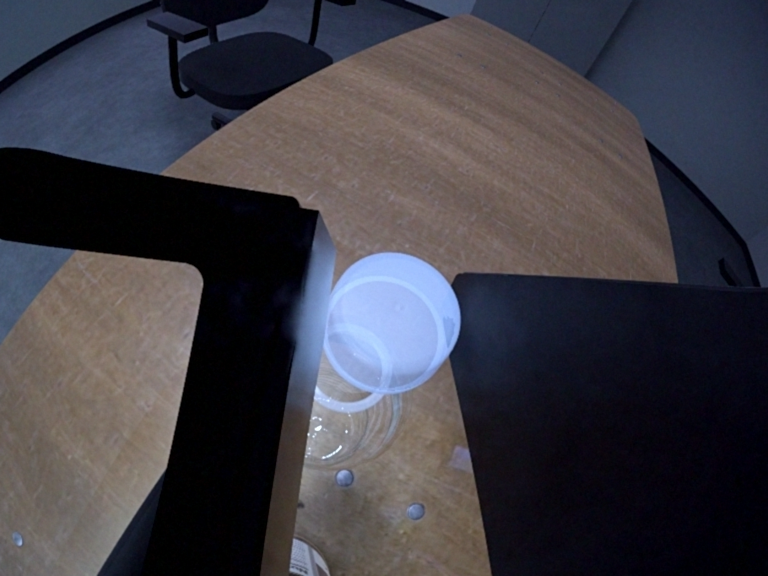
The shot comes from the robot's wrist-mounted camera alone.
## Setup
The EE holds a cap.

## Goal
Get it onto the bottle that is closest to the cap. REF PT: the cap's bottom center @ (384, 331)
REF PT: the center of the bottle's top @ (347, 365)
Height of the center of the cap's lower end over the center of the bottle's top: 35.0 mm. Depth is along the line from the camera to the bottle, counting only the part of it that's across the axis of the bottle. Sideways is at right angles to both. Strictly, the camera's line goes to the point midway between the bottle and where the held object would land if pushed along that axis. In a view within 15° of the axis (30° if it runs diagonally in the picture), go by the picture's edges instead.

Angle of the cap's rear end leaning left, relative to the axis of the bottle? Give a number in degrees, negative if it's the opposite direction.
0

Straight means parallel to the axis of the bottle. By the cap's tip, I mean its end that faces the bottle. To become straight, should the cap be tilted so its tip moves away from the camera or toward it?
It should be tilted so its tip moves toward the camera.

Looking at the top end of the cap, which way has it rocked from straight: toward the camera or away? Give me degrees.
Toward the camera, 4°

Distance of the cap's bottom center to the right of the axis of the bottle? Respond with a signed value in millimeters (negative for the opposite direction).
3.9

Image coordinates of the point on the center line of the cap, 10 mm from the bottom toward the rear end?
(395, 315)

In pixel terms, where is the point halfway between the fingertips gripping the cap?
(386, 280)

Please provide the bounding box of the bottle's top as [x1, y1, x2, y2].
[299, 322, 392, 412]

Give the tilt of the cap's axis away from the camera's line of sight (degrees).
22°

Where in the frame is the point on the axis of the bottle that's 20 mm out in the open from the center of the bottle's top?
(358, 344)

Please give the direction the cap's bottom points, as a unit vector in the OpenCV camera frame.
[-0.21, 0.43, 0.88]

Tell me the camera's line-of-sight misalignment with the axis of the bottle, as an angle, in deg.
19°

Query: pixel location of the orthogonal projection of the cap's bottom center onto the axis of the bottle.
(370, 321)

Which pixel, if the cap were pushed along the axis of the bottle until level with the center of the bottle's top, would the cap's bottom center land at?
(357, 373)
